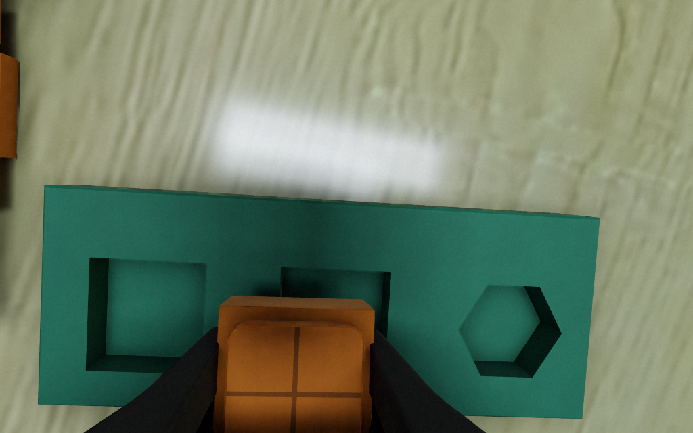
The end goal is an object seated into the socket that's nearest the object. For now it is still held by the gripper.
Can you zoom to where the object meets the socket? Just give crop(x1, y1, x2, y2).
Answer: crop(140, 93, 480, 433)
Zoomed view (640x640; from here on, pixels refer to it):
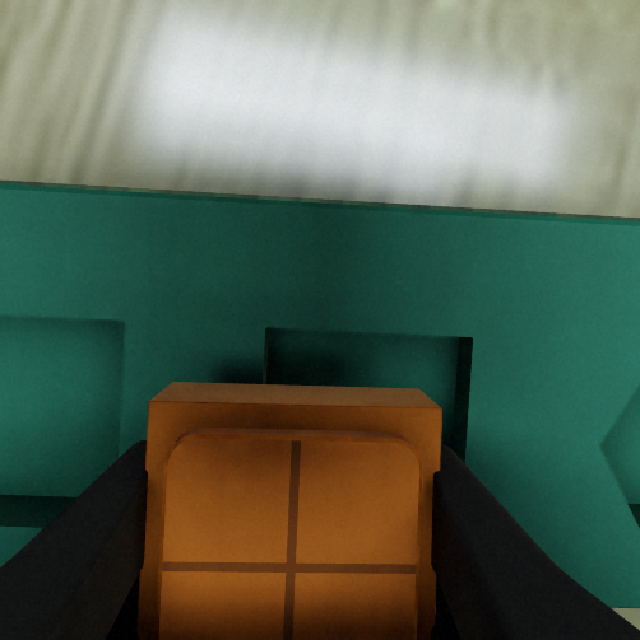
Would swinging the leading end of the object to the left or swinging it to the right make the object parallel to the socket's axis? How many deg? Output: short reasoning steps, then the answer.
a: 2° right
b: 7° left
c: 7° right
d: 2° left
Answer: Leading end at (291, 511)
20 mm back along its center line: (291, 556)
If it were straight, that would be at (286, 577)
The difference has a component of 5.4 px to the right
At about 9.49 px/mm, that's 5.4 / 9.49 = 0.6 mm
Its tail end leans asin(0.6 / 20) = 2° that way, so its leading end points to the left
So: a
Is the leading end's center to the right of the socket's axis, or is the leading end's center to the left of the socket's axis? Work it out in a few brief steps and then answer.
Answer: Leading end at (291, 511), socket at (364, 435)
Gap along the axis ≈ 29.1 mm
Pushed straight in, it lands at (296, 447)
Its miss has a component of 67.8 px to the left
Scale that way ≈ 6.37 px/mm
Offset = 67.8 / 6.37 = 10.6 mm
So: Left
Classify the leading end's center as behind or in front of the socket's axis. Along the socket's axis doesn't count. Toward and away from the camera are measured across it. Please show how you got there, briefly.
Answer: Leading end at (291, 511), socket at (364, 435)
Gap along the axis ≈ 29.1 mm
Pushed straight in, it lands at (296, 447)
Its miss has a component of 7.0 px away from the viewer
Scale that way ≈ 6.24 px/mm
Offset = 7.0 / 6.24 = 1.1 mm
So: Behind
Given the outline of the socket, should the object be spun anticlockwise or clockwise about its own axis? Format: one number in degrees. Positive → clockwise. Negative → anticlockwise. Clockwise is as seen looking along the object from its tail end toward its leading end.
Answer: +1
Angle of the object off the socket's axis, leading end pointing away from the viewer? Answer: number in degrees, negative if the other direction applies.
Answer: +6
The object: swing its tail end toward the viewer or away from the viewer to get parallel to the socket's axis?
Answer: Away
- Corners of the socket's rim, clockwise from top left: (265, 327), (473, 337), (459, 541), (254, 534)
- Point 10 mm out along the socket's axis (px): (367, 453)
